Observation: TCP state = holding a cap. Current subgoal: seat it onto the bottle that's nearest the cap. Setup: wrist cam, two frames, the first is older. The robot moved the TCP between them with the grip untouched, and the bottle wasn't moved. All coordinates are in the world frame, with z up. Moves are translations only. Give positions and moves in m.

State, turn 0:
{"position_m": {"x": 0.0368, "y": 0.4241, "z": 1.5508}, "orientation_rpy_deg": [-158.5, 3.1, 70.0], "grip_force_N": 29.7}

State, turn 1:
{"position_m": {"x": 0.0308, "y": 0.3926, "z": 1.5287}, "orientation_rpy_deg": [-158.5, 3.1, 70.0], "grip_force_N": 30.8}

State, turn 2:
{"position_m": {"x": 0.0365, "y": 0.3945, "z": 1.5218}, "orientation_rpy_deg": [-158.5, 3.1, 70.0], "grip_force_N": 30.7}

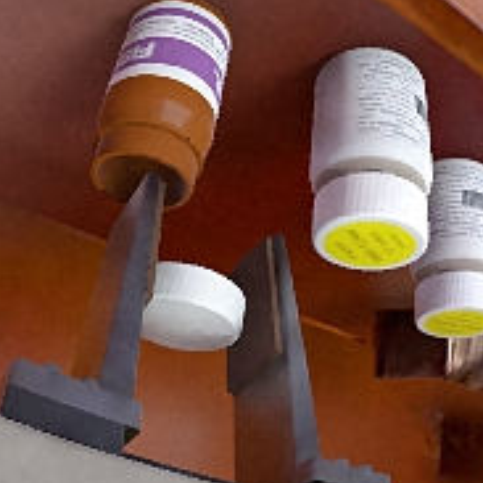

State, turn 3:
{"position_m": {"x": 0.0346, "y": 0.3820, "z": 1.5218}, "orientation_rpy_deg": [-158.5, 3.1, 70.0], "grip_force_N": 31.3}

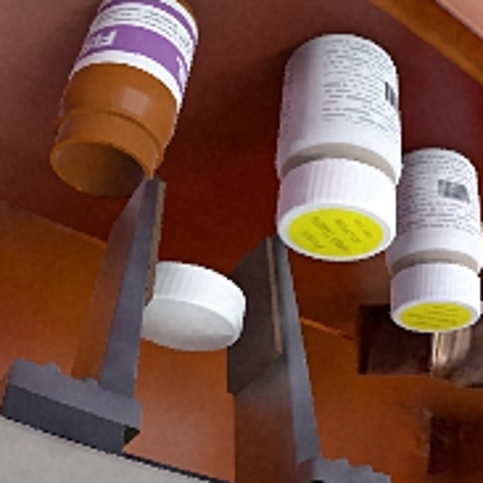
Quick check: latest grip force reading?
31.3 N
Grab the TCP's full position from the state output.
{"x": 0.0346, "y": 0.3820, "z": 1.5218}
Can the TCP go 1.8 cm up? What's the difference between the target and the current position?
{"x": 0.0000, "y": 0.0000, "z": 0.0180}
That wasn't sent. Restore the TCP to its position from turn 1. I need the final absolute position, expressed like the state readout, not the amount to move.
{"x": 0.0308, "y": 0.3926, "z": 1.5287}
